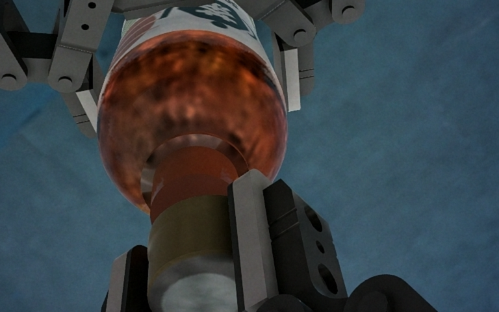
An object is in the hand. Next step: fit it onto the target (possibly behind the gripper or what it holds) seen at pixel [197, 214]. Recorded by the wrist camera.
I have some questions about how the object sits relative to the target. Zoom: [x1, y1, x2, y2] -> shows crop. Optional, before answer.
[20, 62, 270, 312]
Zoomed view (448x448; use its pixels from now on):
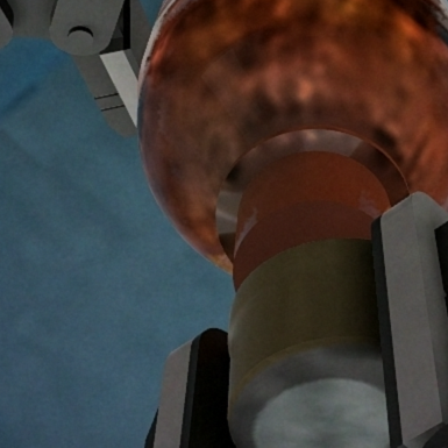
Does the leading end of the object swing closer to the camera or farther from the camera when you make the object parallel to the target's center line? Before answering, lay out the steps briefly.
If it were straight, the object would be seen about 34° from end-on
It's seen about 46° from end-on
Its back end leans 46 - 34 = 12° farther from the camera, so its leading end points closer to the camera
So: Farther
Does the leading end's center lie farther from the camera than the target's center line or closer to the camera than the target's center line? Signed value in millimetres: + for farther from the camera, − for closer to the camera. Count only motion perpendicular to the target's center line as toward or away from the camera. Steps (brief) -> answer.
Leading end at (343, 320), target at (317, 274)
Gap along the axis ≈ 15.1 mm
Pushed straight on, it lands at (338, 263)
Its miss has a component of 9.6 px closer to the camera
Scale that way ≈ 5.73 px/mm
Offset = 9.6 / 5.73 = 1.7 mm
So: -1.7
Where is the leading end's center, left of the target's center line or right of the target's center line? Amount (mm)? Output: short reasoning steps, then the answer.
Leading end at (343, 320), target at (317, 274)
Gap along the axis ≈ 15.1 mm
Pushed straight on, it lands at (338, 263)
Its miss has a component of 22.4 px right
Scale that way ≈ 6.73 px/mm
Offset = 22.4 / 6.73 = 3.3 mm
So: Right, 3.3 mm
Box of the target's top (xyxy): [232, 200, 400, 342]
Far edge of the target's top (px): (322, 343)
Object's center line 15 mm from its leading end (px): (346, 408)
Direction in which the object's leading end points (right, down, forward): [-0.07, -0.62, 0.78]
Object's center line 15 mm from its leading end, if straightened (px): (349, 389)
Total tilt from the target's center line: 12 deg
